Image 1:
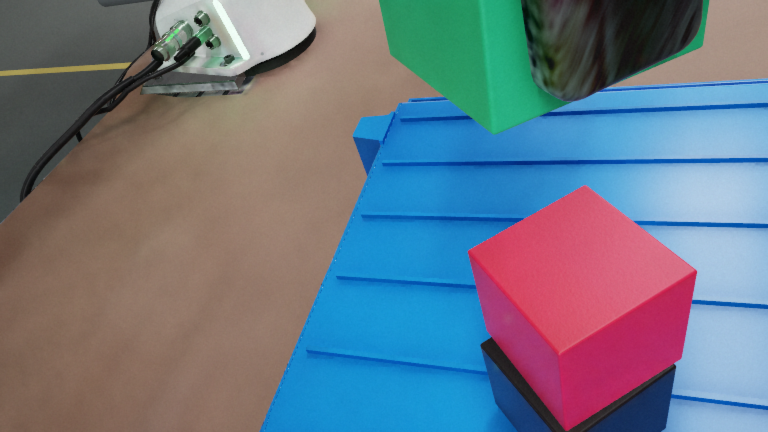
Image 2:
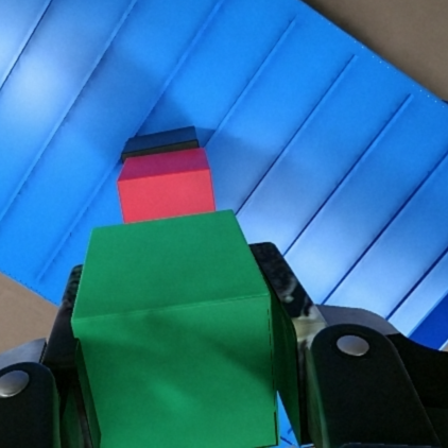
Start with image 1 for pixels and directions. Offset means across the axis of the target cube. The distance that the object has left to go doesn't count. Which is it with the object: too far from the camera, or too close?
Too close to the camera, 1.5 mm.
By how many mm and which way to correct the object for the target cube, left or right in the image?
5.3 mm right
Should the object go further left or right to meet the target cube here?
right
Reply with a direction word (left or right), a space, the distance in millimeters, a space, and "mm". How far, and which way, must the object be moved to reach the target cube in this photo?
right 5.3 mm
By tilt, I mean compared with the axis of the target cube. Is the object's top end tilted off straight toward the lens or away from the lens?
Away from the lens, 6 degrees.
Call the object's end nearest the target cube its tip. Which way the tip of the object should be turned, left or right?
It should be turned to the right.
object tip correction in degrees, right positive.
2
